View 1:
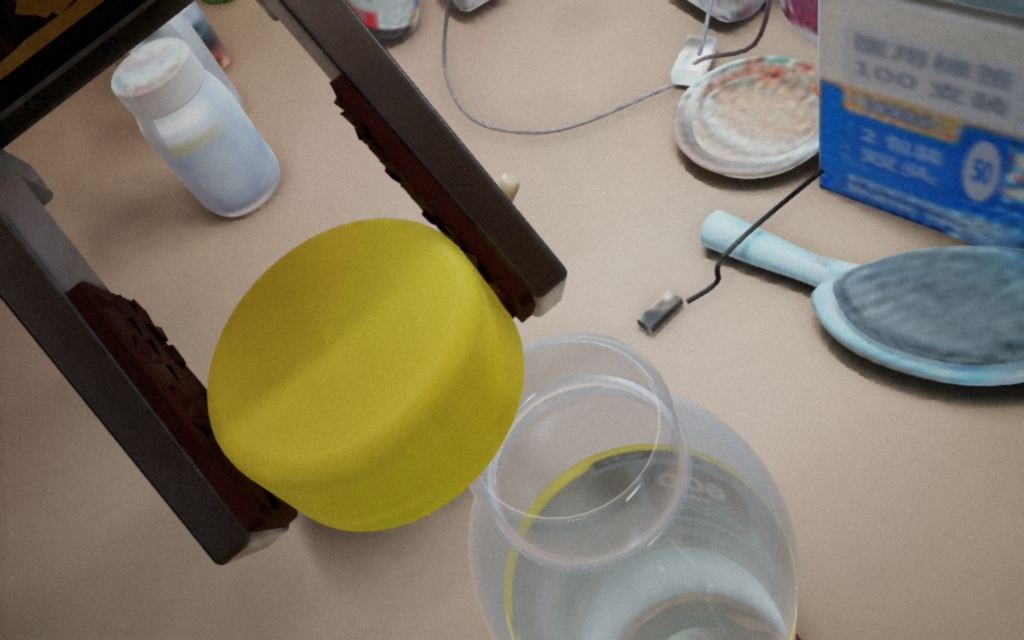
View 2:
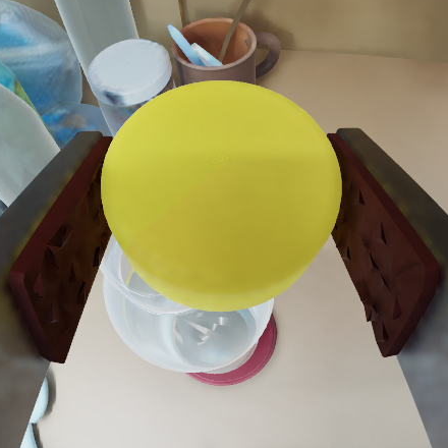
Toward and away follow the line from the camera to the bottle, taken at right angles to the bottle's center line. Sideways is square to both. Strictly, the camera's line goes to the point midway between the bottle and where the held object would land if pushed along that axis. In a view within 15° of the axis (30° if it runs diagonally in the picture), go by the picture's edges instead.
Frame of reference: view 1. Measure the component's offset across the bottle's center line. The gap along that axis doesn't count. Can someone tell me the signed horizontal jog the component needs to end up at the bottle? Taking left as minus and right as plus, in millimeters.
+19 mm
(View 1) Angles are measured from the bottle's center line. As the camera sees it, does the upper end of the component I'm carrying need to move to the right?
Yes
